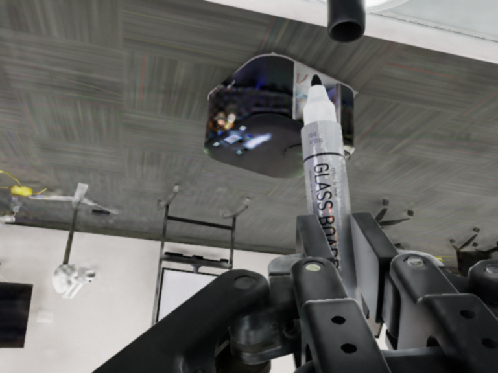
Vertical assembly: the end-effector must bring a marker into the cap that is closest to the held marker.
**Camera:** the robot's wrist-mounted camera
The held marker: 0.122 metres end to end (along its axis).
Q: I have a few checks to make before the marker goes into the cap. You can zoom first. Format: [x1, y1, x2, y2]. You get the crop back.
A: [230, 0, 440, 210]
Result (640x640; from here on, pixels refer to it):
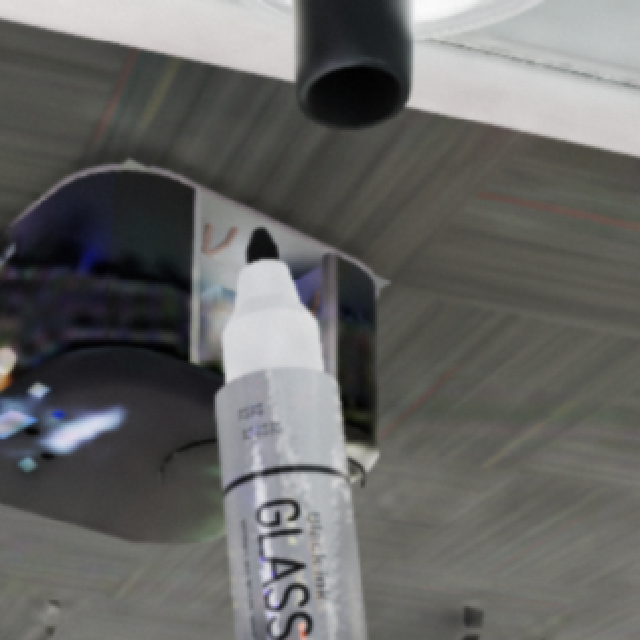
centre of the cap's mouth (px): [353, 96]
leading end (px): [259, 229]
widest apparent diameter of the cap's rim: 96 px
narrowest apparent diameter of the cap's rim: 60 px
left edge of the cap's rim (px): [305, 99]
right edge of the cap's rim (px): [402, 94]
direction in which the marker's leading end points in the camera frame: [-0.05, -0.95, 0.32]
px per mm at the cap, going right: 7.2
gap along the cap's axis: 26.1 mm
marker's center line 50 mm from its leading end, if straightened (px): [254, 583]
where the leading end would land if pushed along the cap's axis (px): [261, 67]
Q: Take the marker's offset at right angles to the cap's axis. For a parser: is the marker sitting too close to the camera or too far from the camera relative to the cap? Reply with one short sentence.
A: It is too close to the camera.
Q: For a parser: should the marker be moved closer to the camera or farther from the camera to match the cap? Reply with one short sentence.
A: It should be moved farther from the camera.
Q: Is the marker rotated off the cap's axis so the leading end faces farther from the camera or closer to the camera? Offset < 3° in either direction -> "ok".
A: ok
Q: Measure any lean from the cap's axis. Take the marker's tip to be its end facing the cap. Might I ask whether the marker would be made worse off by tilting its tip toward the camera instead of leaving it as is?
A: Yes
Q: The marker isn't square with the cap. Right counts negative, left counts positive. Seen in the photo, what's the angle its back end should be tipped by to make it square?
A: 6°
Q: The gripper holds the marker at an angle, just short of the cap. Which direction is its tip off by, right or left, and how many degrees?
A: Left, 6 degrees
